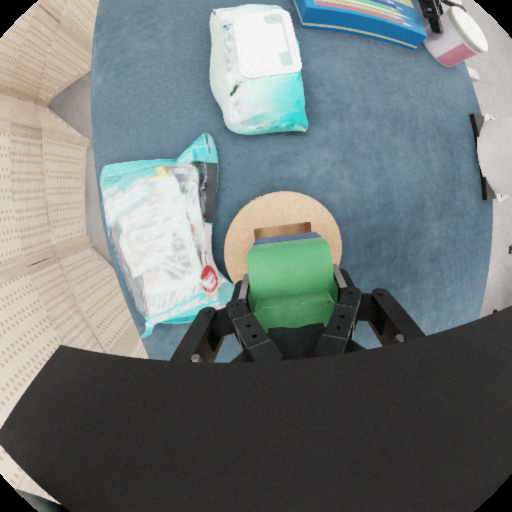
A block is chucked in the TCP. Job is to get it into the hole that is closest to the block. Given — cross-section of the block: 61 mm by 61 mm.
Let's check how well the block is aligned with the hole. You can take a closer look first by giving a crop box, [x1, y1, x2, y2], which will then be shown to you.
[240, 200, 360, 320]
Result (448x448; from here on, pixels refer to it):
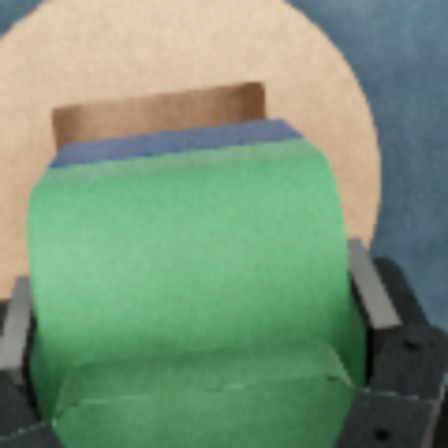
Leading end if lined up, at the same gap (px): [185, 219]
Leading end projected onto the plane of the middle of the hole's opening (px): [170, 216]
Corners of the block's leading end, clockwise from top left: [61, 143], [284, 116], [301, 328], [91, 351]
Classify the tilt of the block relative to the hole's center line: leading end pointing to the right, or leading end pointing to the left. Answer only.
Right
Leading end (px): [185, 238]
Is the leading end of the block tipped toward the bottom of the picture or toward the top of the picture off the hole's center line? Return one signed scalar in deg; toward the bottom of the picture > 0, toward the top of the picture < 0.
1
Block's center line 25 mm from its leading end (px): [188, 264]
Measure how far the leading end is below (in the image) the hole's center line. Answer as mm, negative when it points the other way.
5.5
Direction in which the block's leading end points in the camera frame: [0.11, -0.22, 0.97]
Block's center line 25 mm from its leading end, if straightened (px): [204, 266]
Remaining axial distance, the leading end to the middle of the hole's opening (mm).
Unclear from this far: probably 15 to 42 mm. A closer look would help.
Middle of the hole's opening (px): [170, 199]
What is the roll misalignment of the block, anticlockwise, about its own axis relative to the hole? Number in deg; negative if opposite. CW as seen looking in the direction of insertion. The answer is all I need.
1
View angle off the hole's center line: 17 degrees
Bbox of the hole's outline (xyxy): [50, 80, 278, 313]
